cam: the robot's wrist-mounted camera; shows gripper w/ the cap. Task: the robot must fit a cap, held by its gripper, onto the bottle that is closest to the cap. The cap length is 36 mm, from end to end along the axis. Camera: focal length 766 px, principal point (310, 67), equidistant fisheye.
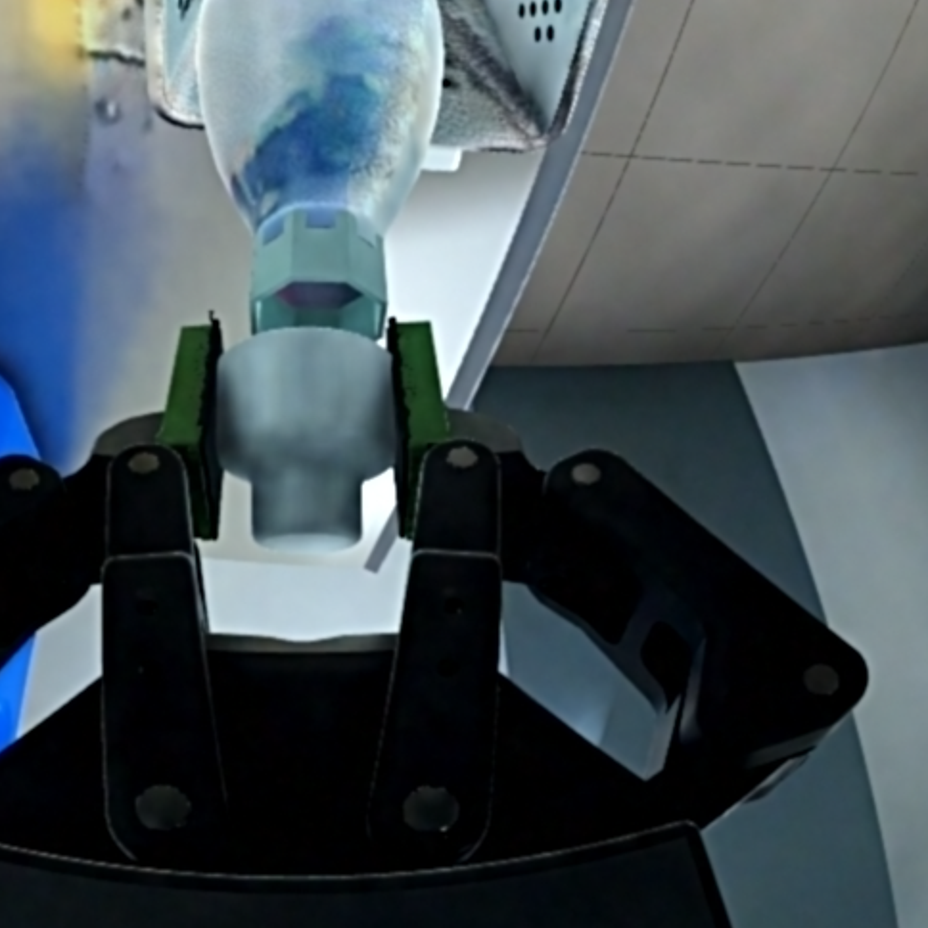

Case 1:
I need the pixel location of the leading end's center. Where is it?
(306, 367)
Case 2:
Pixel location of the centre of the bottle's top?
(317, 321)
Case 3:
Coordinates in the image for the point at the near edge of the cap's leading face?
(306, 323)
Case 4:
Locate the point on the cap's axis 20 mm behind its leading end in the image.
(306, 462)
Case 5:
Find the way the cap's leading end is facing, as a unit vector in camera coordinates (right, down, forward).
[-0.01, -0.66, 0.75]
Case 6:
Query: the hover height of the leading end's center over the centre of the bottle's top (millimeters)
10.1
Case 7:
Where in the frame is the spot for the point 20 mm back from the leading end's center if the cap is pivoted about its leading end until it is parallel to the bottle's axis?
(304, 455)
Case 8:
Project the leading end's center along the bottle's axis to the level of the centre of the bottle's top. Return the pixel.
(307, 327)
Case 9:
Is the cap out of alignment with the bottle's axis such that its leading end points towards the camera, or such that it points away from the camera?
towards
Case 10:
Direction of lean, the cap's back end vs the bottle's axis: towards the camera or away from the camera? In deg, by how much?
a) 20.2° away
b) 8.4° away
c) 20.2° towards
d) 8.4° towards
b
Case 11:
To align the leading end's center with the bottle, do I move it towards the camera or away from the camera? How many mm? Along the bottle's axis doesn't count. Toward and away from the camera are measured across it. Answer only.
2.1 mm towards
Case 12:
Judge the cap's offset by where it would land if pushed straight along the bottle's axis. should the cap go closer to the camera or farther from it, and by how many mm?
closer to the camera, 2.1 mm
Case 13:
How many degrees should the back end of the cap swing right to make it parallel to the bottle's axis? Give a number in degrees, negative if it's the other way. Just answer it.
-1.1
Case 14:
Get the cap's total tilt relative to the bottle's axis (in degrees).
8.5
